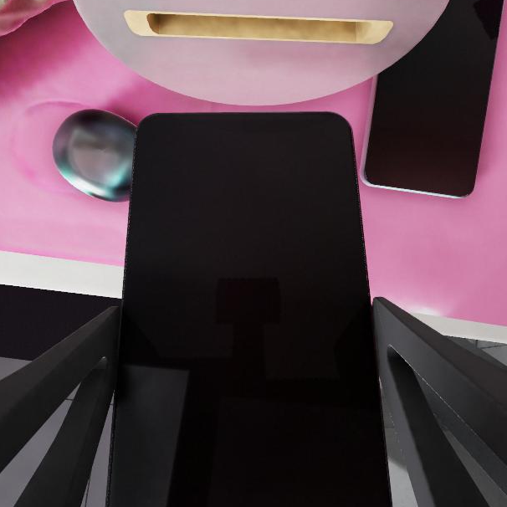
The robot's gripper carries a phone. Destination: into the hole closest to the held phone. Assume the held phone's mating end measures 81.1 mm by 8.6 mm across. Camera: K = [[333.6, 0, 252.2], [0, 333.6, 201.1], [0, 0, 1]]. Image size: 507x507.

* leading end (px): (245,115)
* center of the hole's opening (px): (260,28)
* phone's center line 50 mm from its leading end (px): (246,245)
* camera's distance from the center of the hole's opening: 14.3 cm
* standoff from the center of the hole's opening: 31.7 mm
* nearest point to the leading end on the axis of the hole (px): (261,106)
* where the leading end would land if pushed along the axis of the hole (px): (244,40)

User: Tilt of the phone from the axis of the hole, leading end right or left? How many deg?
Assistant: 0°

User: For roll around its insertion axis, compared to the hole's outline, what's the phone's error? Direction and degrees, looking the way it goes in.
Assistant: Counterclockwise 3°

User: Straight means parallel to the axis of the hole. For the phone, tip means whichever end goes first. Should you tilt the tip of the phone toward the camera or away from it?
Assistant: toward

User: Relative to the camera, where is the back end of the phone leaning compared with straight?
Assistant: Toward the camera

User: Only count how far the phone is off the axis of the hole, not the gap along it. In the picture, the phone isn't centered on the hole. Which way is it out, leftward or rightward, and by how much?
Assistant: Leftward, 6.3 mm

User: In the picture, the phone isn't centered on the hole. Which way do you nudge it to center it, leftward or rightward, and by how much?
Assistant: Rightward, 6.3 mm

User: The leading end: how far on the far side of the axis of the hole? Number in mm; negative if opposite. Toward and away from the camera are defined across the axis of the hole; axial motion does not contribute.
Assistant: 7.1

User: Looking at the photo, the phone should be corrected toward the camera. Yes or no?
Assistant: Yes
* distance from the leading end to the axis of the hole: 9.5 mm
